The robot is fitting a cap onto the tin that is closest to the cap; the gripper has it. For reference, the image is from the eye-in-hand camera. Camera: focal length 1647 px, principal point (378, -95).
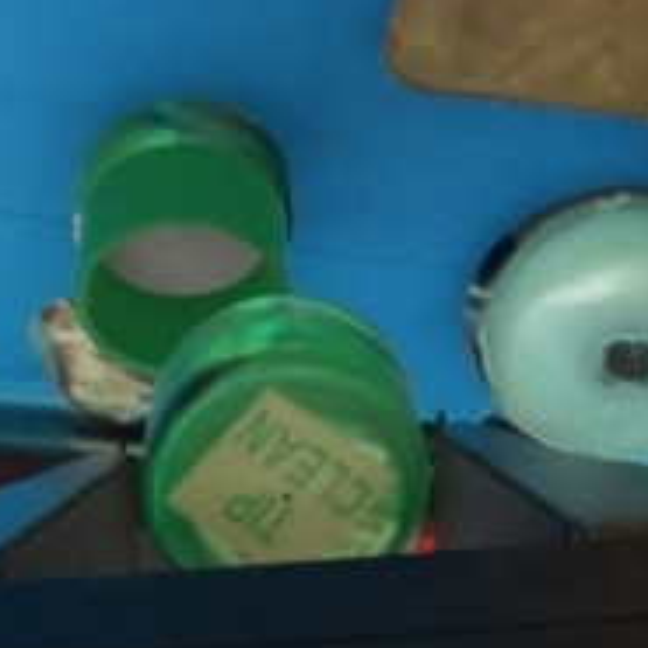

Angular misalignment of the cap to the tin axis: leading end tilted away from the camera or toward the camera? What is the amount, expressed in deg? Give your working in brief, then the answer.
If it were straight, the cap would be seen about 47° from end-on
It's seen about 25° from end-on
Its back end leans 47 - 25 = 22° toward the camera, so its leading end points away from the camera
Answer: Away, 22°
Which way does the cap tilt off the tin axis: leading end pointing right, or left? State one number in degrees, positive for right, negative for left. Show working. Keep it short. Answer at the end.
Leading end at (282, 423)
10 mm back along its center line: (285, 465)
If it were straight, that would be at (286, 495)
The difference has a component of 1.4 px left
At about 9.45 px/mm, that's 1.4 / 9.45 = 0.1 mm
Its back end leans asin(0.1 / 10) = 1° that way, so its leading end points right
Answer: 1
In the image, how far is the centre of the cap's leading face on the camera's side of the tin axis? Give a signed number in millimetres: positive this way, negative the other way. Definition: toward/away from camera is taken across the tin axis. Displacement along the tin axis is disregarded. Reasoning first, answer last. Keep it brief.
Leading end at (282, 423), tin at (182, 299)
Gap along the axis ≈ 20.9 mm
Pushed straight on, it lands at (276, 291)
Its miss has a component of 3.7 px toward the camera
Scale that way ≈ 6.12 px/mm
Offset = 3.7 / 6.12 = 0.6 mm
Answer: 0.6
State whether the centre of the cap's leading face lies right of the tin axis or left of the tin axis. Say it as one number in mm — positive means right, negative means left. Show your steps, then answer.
Leading end at (282, 423), tin at (182, 299)
Gap along the axis ≈ 20.9 mm
Pushed straight on, it lands at (276, 291)
Its miss has a component of 93.8 px right
Scale that way ≈ 8.22 px/mm
Offset = 93.8 / 8.22 = 11.4 mm
Answer: 11.4
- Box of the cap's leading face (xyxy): [149, 295, 414, 548]
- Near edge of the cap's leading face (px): (282, 294)
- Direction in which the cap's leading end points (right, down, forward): [-0.08, -0.13, 0.99]
